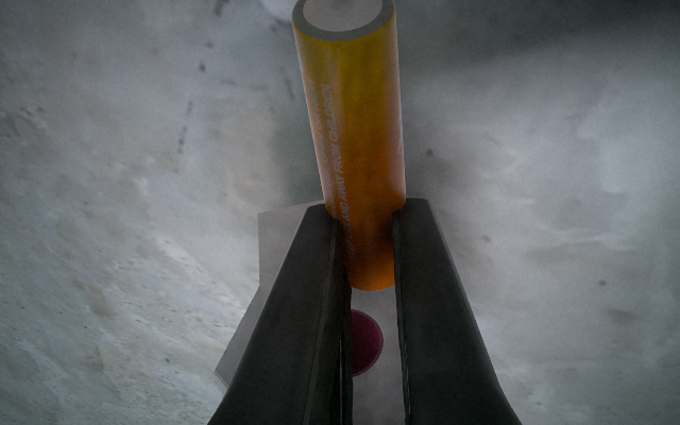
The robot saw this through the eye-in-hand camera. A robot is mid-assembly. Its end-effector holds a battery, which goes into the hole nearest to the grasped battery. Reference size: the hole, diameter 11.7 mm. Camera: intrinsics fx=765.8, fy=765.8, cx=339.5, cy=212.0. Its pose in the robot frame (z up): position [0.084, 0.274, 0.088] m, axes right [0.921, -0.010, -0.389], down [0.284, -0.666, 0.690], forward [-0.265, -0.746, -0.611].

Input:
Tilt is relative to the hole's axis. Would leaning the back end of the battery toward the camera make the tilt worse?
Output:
Yes
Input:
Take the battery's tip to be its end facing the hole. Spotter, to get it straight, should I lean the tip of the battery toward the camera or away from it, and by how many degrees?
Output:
Toward the camera, 5°
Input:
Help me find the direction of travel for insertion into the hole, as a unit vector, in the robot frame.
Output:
[0.11, -0.99, 0.00]
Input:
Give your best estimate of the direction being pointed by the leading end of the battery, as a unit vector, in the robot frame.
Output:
[0.07, -1.00, -0.07]
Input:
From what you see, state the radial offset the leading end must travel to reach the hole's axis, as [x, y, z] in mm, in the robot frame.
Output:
[-3.9, -0.4, 6.1]
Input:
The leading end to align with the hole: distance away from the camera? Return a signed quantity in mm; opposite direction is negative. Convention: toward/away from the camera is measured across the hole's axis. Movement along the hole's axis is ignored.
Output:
-3.4
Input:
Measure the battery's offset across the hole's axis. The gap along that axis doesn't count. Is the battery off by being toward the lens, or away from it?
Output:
Away from the lens, 3.4 mm.
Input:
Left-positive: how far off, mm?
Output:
-6.4 mm
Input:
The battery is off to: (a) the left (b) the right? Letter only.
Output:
b
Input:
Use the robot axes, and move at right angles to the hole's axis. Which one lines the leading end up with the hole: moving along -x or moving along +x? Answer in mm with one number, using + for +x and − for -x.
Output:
-3.9
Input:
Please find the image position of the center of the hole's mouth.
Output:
[341, 342]
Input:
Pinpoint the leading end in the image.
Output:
[373, 267]
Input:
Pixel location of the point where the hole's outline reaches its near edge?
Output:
[345, 376]
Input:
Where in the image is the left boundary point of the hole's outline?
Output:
[302, 348]
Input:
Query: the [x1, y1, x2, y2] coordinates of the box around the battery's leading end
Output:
[338, 239, 409, 297]
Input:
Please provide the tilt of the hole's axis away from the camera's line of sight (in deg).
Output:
35°
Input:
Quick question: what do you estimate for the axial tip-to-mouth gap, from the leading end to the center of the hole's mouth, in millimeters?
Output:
12.0 mm
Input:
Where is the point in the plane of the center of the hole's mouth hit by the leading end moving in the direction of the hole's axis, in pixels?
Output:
[379, 317]
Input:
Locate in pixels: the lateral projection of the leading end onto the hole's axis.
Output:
[331, 293]
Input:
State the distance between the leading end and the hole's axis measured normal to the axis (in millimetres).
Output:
7.2 mm
